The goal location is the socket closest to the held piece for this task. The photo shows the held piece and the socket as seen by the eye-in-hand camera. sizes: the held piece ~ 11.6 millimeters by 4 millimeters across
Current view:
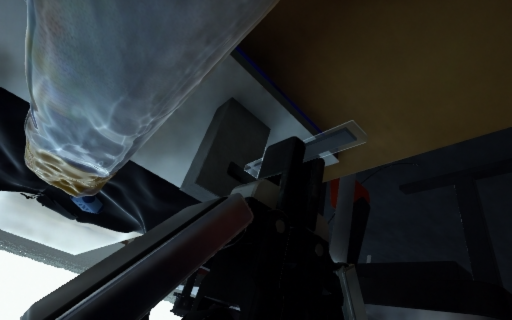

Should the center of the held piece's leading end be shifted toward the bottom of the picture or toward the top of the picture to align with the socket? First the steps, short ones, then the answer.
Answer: Leading end at (251, 172), socket at (238, 173)
Gap along the axis ≈ 13.7 mm
Pushed straight in, it lands at (237, 177)
Its miss has a component of 3.1 px toward the bottom of the picture
Scale that way ≈ 1.59 px/mm
Offset = 3.1 / 1.59 = 1.9 mm
Answer: Up
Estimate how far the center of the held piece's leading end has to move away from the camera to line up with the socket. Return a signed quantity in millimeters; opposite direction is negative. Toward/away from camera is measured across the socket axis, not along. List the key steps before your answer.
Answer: Leading end at (251, 172), socket at (238, 173)
Gap along the axis ≈ 13.7 mm
Pushed straight in, it lands at (237, 177)
Its miss has a component of 2.9 px nearer to the camera
Scale that way ≈ 1.22 px/mm
Offset = 2.9 / 1.22 = 2.4 mm
Answer: +2.4
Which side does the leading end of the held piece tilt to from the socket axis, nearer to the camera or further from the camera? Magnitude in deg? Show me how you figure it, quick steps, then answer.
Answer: Leading end at (251, 172)
50 mm back along its center line: (321, 145)
If it were straight, that would be at (322, 145)
The difference has a component of 0.7 px nearer to the camera
At about 1.16 px/mm, that's 0.7 / 1.16 = 0.6 mm
Its back end leans asin(0.6 / 50) = 1° that way, so its leading end points further from the camera
Answer: Further, 1°
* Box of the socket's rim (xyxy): [226, 160, 250, 186]
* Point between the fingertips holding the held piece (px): (294, 153)
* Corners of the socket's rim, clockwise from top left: (230, 160), (250, 174), (247, 186), (226, 173)
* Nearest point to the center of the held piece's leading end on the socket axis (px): (252, 168)
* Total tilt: 1°
